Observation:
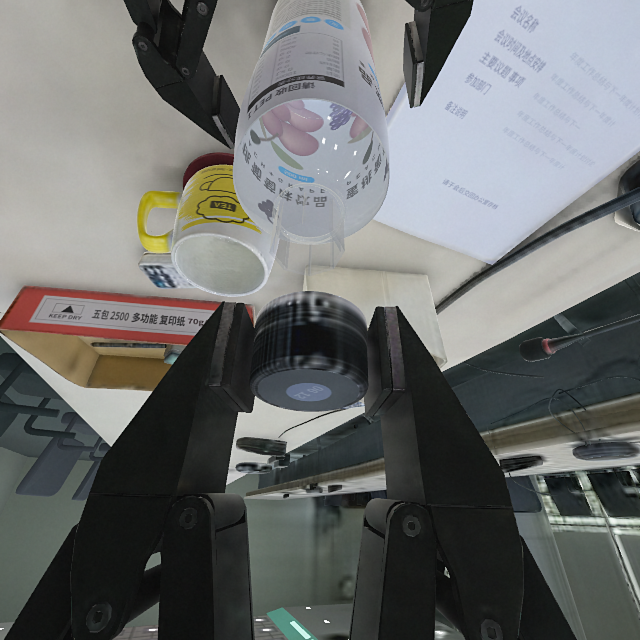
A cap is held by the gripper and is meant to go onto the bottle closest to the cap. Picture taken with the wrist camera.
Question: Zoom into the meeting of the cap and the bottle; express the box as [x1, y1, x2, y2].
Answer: [150, 180, 430, 460]
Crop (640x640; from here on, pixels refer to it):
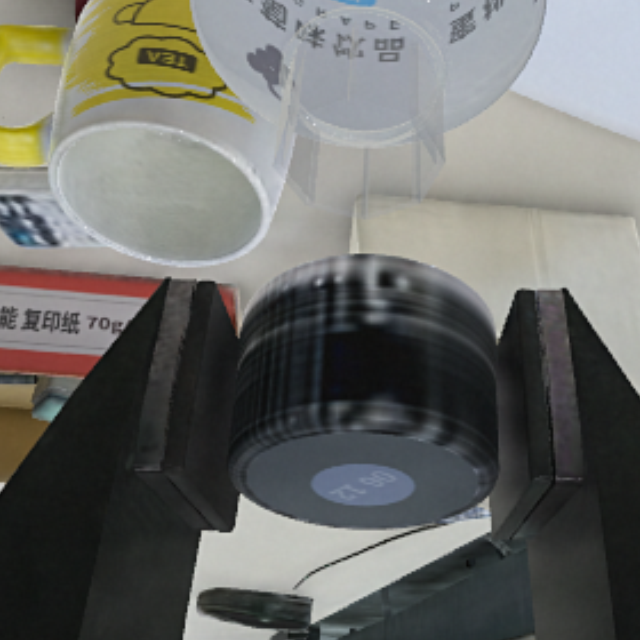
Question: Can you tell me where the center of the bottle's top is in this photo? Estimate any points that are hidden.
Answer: (358, 164)
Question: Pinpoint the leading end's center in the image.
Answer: (368, 335)
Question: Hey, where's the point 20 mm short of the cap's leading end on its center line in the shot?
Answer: (362, 483)
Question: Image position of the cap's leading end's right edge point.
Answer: (493, 341)
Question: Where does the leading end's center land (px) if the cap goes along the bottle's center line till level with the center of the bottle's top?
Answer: (375, 151)
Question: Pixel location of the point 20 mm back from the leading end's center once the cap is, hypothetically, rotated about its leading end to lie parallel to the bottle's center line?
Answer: (362, 489)
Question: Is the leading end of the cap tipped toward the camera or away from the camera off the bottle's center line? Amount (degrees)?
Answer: Away, 5°
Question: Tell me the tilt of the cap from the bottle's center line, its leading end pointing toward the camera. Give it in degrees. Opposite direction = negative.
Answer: -5
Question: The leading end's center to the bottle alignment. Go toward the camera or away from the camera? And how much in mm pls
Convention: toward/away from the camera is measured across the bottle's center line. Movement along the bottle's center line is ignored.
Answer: Away, 3 mm
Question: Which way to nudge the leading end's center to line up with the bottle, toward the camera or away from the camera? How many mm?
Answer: Away, 3 mm
